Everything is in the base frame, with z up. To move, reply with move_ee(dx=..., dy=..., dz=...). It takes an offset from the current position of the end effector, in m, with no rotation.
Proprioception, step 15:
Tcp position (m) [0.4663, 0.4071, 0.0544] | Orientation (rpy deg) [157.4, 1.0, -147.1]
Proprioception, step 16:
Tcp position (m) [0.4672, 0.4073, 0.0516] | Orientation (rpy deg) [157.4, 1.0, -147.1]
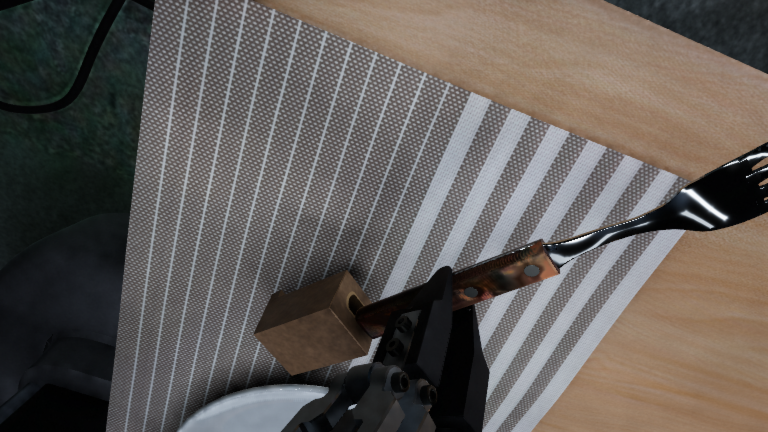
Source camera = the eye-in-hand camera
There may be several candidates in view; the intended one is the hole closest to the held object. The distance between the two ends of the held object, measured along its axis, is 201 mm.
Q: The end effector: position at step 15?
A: [0.4663, 0.4071, 0.0544]
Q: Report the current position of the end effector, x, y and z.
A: [0.4672, 0.4073, 0.0516]
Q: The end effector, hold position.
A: move_ee(dx=0.0000, dy=0.0000, dz=0.0000)
